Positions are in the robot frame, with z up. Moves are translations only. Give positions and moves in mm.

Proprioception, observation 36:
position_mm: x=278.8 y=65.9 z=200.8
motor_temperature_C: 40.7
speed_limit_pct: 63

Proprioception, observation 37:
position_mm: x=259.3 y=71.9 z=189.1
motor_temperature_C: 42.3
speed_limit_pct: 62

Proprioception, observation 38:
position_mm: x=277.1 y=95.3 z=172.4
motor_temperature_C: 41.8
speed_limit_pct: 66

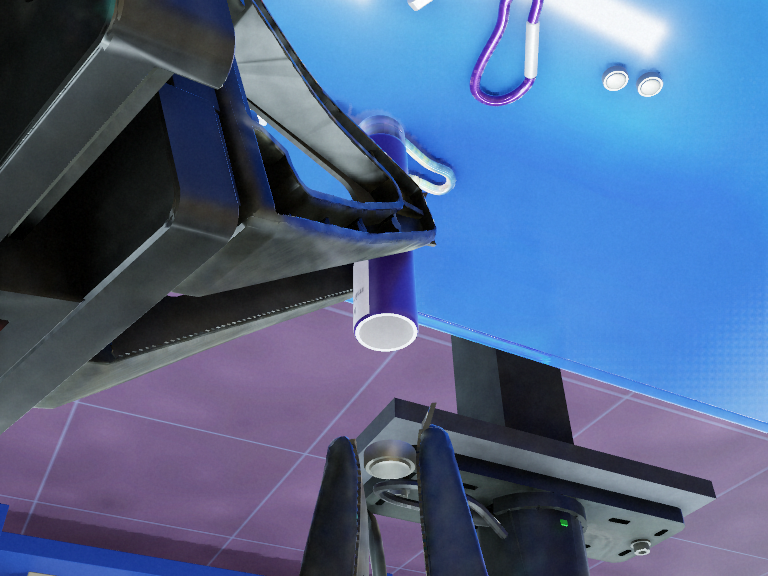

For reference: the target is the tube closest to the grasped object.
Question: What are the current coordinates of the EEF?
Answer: x=277.1 y=95.3 z=172.4

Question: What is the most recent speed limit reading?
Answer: 66%

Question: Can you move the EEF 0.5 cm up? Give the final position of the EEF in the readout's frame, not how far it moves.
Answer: x=277.1 y=95.3 z=177.4

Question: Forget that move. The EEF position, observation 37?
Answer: x=259.3 y=71.9 z=189.1

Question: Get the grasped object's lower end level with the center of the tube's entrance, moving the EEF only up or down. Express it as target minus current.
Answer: x=0.0 y=0.0 z=-29.9
